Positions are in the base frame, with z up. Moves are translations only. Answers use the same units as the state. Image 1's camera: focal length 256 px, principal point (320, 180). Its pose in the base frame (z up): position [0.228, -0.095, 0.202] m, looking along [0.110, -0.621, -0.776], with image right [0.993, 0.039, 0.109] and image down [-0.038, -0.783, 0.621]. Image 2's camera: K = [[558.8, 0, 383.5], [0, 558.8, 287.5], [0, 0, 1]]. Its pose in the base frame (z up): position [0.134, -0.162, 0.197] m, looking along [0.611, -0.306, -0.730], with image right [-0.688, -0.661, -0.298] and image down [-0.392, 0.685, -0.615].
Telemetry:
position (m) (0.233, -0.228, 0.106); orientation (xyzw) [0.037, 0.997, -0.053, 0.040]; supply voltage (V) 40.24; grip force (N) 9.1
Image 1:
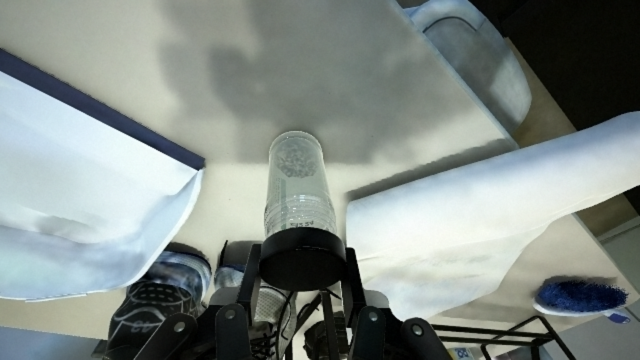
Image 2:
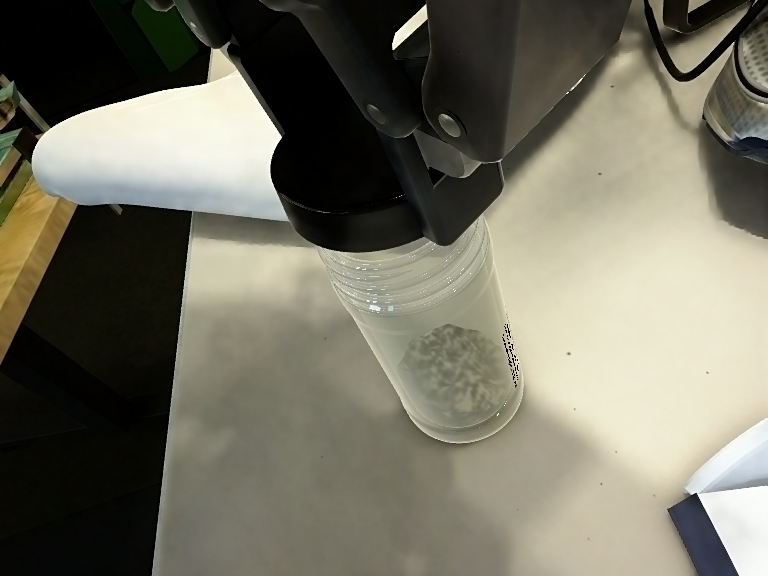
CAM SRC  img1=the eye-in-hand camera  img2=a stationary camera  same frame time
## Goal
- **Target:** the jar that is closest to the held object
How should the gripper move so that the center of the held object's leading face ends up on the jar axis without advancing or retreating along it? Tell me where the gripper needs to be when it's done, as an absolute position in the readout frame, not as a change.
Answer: (0.233, -0.228, 0.106)
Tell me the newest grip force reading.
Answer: 9.1 N
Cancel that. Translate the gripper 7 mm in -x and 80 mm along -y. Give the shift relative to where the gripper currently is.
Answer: (-0.007, -0.080, 0.000)
